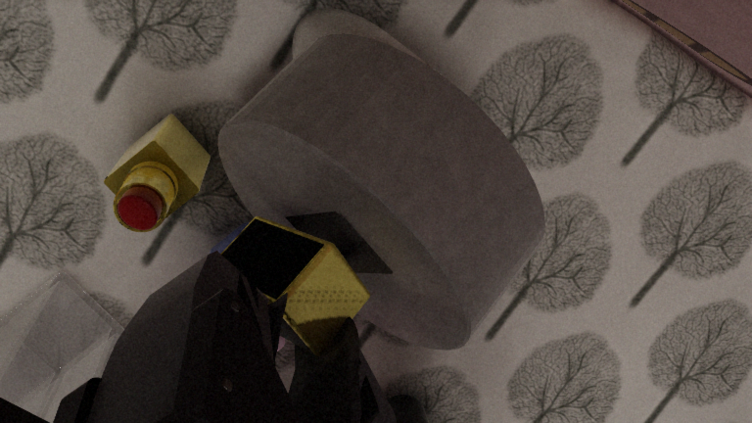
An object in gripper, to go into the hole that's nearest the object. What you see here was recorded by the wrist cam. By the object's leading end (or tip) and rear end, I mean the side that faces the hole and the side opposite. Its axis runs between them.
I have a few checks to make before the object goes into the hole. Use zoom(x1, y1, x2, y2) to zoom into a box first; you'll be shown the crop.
zoom(180, 90, 440, 350)
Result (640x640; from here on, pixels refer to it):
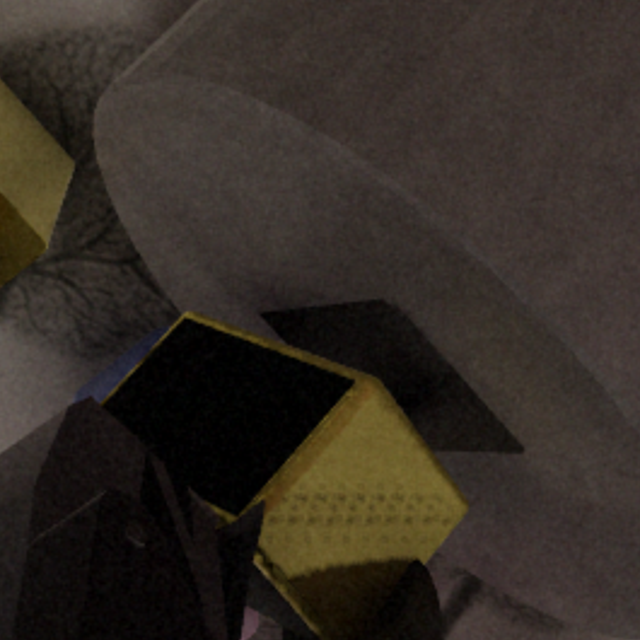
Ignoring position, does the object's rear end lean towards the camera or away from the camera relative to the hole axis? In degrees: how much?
1° away
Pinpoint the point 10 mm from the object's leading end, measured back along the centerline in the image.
[270, 471]
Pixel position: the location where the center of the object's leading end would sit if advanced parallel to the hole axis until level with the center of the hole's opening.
[372, 356]
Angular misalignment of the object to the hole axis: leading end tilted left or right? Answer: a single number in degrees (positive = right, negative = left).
-1
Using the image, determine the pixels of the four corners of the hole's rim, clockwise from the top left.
[257, 313], [390, 297], [529, 453], [382, 448]
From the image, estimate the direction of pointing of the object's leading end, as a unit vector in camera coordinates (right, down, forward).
[0.61, -0.71, 0.35]
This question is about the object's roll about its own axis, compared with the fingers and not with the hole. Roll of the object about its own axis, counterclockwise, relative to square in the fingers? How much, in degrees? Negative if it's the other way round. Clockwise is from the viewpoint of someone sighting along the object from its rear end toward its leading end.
-10
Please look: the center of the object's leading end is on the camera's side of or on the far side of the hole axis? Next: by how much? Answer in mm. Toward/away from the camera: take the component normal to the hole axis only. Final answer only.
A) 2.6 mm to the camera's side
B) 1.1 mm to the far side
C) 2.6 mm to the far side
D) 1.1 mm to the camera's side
A
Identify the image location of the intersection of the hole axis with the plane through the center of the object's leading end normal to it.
[345, 425]
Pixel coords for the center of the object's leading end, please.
[330, 402]
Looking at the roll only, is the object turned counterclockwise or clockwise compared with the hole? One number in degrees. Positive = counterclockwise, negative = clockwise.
-19
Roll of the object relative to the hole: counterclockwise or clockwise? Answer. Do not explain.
clockwise
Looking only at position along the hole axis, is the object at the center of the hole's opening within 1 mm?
no
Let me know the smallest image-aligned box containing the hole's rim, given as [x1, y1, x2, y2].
[257, 297, 529, 453]
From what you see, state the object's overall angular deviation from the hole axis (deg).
2
